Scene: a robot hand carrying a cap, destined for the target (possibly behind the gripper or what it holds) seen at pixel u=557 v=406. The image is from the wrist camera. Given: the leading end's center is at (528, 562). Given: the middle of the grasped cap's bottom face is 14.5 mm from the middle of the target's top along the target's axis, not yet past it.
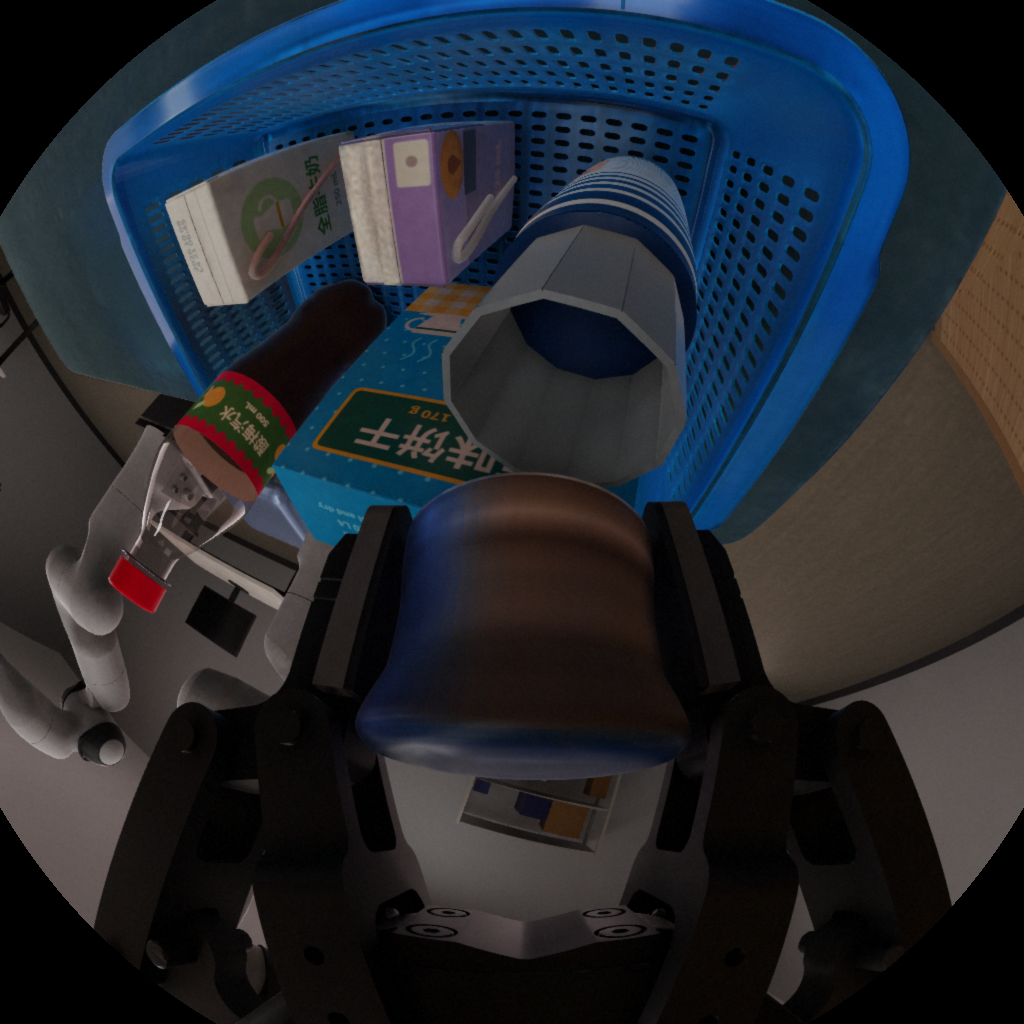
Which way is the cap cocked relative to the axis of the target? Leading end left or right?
left

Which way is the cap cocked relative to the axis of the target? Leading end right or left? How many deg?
left, 13°

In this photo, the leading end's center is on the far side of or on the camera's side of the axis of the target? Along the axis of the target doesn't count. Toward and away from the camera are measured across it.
far side

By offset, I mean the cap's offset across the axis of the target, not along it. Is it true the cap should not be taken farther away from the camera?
Yes

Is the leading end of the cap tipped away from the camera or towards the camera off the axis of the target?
away

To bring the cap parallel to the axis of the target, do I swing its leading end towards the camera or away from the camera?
towards
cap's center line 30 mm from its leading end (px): (523, 718)
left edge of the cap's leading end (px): (406, 544)
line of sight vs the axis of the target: 42°
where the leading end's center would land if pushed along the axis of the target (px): (547, 503)
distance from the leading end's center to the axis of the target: 26.8 mm
